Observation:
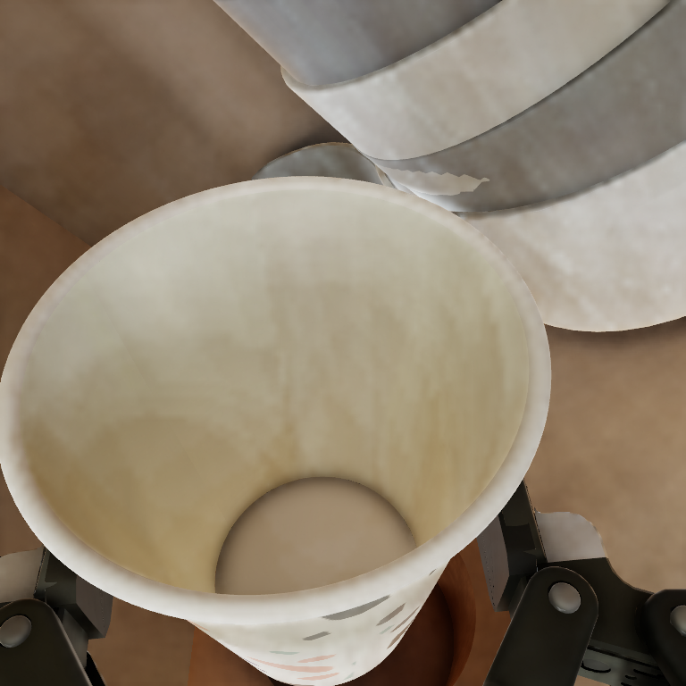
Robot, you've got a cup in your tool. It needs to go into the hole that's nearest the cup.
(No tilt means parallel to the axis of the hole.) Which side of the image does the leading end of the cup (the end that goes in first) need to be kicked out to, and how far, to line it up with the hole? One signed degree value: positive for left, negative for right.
6°
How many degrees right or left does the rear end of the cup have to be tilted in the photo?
6° right.
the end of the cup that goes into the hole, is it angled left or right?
right
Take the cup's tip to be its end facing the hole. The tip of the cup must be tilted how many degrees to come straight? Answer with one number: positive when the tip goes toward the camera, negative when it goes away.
+2°
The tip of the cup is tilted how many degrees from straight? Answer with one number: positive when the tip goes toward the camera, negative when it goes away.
-2°
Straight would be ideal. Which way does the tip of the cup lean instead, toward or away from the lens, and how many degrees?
Away from the lens, 2°
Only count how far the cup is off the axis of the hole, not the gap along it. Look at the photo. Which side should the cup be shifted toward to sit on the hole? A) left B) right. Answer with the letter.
B
